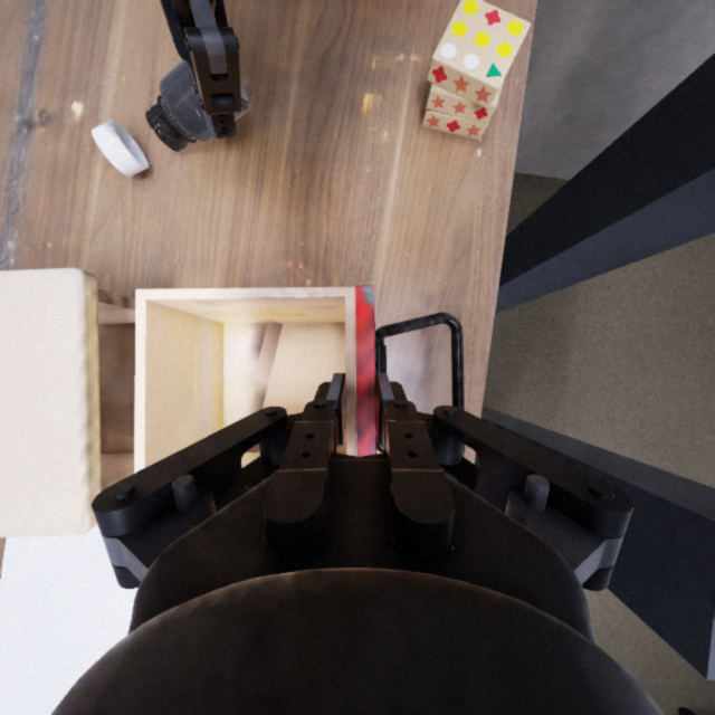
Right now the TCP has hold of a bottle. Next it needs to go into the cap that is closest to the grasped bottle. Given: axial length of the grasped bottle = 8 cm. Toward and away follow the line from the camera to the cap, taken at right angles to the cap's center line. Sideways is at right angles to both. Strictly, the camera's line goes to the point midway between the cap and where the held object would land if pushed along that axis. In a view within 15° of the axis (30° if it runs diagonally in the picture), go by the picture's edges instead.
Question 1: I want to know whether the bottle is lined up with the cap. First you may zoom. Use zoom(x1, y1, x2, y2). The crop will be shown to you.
zoom(80, 30, 240, 190)
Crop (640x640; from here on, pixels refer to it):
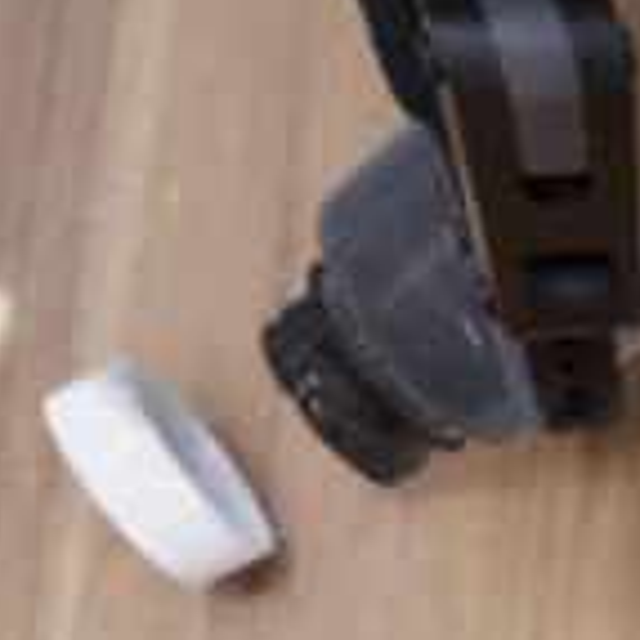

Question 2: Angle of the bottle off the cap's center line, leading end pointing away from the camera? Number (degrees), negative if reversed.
16

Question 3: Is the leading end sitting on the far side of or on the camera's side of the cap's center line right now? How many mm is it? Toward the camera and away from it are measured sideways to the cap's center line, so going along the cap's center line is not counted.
Can't tell exactly from this view: probably between 6.0 mm to the camera's side and 9.0 mm to the far side. I'd look again from closer, or from another side.

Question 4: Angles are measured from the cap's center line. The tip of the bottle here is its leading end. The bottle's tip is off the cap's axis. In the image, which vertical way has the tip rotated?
Down

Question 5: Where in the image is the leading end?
(334, 409)

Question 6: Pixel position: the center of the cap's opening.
(202, 459)

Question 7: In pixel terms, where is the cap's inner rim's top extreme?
(131, 365)

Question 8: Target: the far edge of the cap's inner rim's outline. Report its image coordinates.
(221, 450)

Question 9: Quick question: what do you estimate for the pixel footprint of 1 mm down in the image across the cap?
6.6

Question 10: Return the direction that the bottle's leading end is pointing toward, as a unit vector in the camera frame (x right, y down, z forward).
[-0.89, 0.35, 0.31]

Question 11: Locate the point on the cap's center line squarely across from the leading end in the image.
(323, 399)

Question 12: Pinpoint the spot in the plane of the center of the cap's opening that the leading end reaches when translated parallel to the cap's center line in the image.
(215, 468)
